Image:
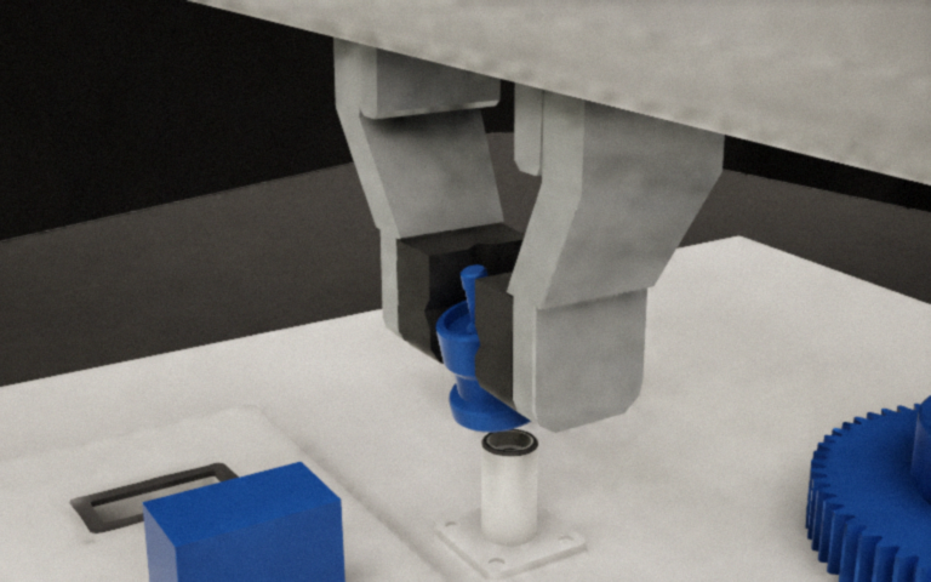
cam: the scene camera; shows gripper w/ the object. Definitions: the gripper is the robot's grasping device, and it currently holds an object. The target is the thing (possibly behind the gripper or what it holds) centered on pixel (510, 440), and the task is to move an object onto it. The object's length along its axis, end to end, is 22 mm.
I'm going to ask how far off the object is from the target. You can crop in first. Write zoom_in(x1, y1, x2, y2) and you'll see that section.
zoom_in(340, 210, 640, 510)
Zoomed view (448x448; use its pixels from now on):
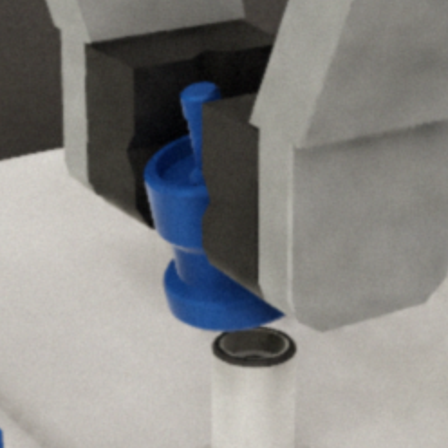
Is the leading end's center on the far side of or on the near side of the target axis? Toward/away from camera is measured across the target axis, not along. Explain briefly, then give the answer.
Leading end at (241,293), target at (254,343)
Gap along the axis ≈ 5.9 mm
Pushed straight on, it lands at (241,347)
Its miss has a component of 5.0 px to the near side
Scale that way ≈ 4.49 px/mm
Offset = 5.0 / 4.49 = 1.1 mm
Final answer: Near side
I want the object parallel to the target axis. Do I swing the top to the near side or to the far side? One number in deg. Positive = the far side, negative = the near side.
6
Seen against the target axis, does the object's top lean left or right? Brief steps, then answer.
Leading end at (241,293)
20 mm back along its center line: (203,111)
If it were straight, that would be at (243,99)
The difference has a component of 39.4 px left
At about 10.68 px/mm, that's 39.4 / 10.68 = 3.7 mm
Its top leans asin(3.7 / 20) = 11° that way, so its leading end points right
Final answer: Left
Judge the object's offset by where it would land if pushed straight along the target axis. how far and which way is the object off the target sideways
1.3 mm left
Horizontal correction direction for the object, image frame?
right
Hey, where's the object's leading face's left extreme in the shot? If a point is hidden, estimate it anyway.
(168,304)
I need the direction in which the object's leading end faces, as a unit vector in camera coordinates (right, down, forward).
[0.19, 0.89, 0.42]
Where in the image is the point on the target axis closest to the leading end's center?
(254,289)
